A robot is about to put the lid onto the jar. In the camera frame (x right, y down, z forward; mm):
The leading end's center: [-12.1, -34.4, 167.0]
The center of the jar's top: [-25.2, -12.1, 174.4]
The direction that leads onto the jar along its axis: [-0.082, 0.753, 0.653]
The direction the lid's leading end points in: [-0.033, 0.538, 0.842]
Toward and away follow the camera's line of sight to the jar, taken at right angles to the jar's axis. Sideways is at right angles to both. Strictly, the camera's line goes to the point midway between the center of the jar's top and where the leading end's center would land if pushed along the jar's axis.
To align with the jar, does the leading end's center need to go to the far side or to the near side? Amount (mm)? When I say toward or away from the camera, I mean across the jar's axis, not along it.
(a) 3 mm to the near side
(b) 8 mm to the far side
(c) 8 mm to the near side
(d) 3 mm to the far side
c
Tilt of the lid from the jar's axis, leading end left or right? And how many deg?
right, 4°
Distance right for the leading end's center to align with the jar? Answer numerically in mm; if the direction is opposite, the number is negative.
-12
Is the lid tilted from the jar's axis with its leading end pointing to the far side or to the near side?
far side
